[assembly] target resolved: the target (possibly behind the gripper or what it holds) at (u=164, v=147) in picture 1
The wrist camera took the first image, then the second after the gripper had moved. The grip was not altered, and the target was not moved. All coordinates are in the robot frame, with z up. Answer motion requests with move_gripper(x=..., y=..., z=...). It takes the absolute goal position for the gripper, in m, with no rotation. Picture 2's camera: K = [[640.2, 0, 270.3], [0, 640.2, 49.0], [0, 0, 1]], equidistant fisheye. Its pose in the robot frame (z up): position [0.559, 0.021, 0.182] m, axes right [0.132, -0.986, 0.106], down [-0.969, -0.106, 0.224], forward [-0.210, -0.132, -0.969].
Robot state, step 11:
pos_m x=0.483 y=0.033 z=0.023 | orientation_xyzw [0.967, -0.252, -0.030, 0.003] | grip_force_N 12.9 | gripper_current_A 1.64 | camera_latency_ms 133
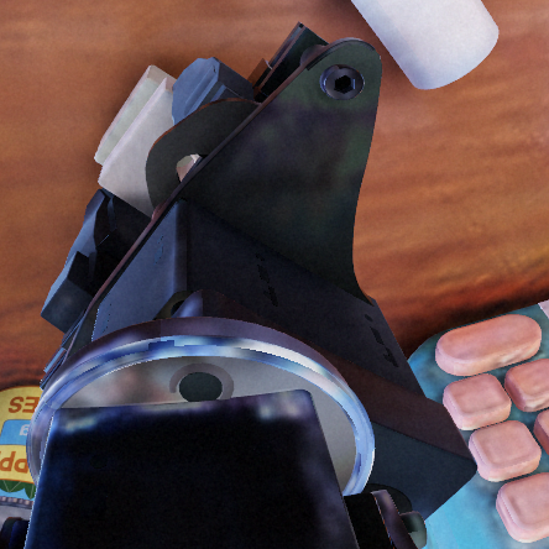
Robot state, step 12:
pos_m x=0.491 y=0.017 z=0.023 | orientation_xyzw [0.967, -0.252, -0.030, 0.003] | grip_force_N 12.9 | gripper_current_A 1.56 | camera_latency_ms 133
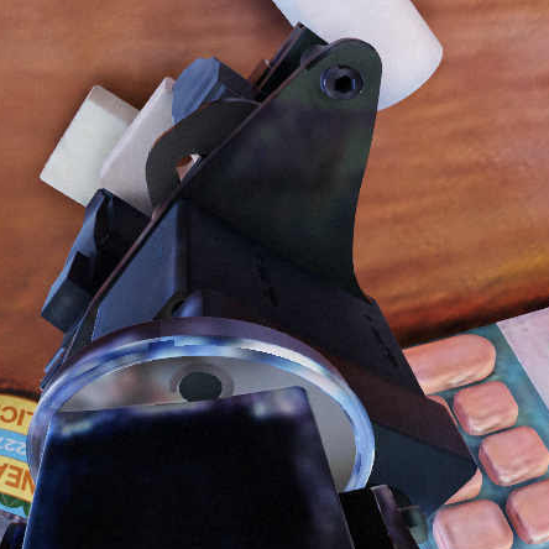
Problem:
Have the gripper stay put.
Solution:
move_gripper(x=0.491, y=0.017, z=0.023)
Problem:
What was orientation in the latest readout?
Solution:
[0.967, -0.252, -0.030, 0.003]
